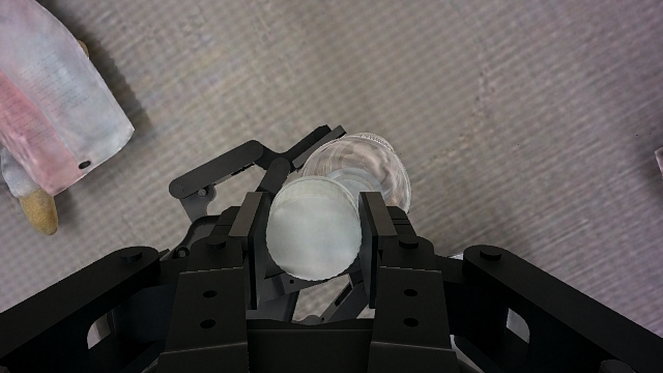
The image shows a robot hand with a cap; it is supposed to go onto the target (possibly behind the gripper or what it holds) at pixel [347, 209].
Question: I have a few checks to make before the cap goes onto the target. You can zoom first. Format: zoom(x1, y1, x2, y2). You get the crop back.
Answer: zoom(240, 130, 430, 320)
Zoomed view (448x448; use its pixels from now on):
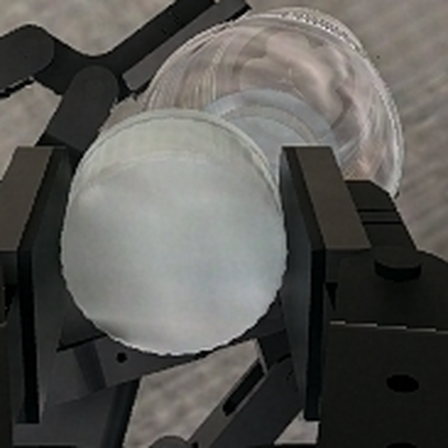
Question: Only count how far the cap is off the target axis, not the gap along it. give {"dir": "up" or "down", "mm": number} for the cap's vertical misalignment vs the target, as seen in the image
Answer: {"dir": "up", "mm": 2.6}
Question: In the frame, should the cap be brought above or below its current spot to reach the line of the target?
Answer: Below
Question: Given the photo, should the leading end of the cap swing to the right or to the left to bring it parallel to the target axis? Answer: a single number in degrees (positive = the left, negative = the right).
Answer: -6
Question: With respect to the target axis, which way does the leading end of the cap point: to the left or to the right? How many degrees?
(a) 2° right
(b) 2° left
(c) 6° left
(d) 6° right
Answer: c
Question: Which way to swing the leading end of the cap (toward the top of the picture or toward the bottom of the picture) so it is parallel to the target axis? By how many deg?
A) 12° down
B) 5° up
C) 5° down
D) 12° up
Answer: A
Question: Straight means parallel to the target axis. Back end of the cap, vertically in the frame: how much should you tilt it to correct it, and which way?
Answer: 12°, up
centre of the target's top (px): [252, 186]
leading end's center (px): [174, 209]
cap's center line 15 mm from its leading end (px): [172, 254]
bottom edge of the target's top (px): [251, 257]
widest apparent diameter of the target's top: 145 px
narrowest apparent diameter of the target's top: 139 px
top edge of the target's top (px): [252, 114]
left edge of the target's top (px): [179, 185]
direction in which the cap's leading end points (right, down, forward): [-0.01, -0.33, 0.94]
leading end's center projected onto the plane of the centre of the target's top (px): [200, 171]
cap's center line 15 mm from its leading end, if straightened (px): [159, 231]
